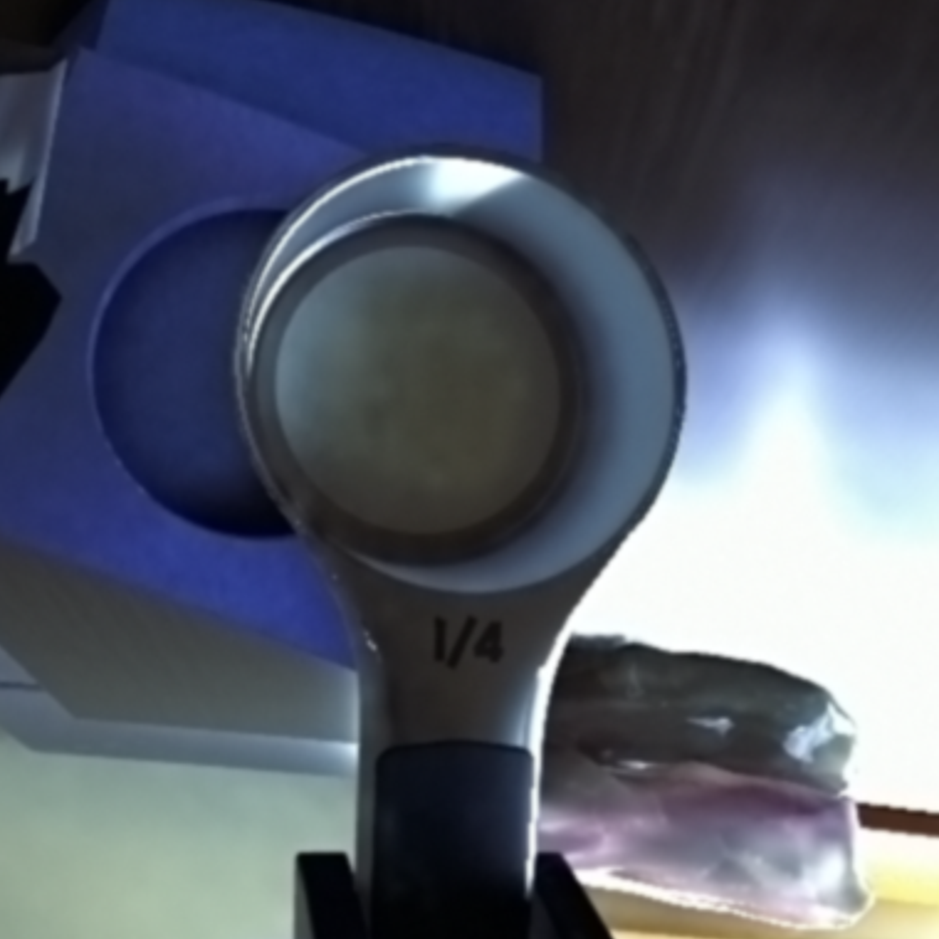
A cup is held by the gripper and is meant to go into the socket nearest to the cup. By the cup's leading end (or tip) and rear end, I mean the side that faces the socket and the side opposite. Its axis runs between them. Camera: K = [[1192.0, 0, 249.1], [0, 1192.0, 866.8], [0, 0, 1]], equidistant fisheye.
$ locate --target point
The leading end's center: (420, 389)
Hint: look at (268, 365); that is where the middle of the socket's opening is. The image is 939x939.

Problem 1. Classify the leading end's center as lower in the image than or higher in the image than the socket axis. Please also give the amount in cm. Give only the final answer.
0.4 cm lower
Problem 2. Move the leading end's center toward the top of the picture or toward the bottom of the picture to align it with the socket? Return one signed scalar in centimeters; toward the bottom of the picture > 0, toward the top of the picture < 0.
-0.4
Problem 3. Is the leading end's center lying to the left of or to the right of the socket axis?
right
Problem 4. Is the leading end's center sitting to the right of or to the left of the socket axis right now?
right
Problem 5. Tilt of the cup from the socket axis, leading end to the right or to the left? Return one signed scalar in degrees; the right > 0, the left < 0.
-4
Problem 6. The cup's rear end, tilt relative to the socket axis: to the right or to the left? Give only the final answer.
right
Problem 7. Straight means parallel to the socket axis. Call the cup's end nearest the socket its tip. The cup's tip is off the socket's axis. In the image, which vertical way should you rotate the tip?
Up
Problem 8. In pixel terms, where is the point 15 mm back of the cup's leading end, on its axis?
(451, 378)
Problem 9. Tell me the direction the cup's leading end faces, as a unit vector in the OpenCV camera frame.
[-0.13, -0.29, 0.95]
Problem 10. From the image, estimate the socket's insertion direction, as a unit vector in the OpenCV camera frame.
[-0.06, -0.33, 0.94]
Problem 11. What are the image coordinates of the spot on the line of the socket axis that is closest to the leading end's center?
(277, 355)
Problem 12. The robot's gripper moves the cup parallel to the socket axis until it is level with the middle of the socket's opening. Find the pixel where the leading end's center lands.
(398, 395)
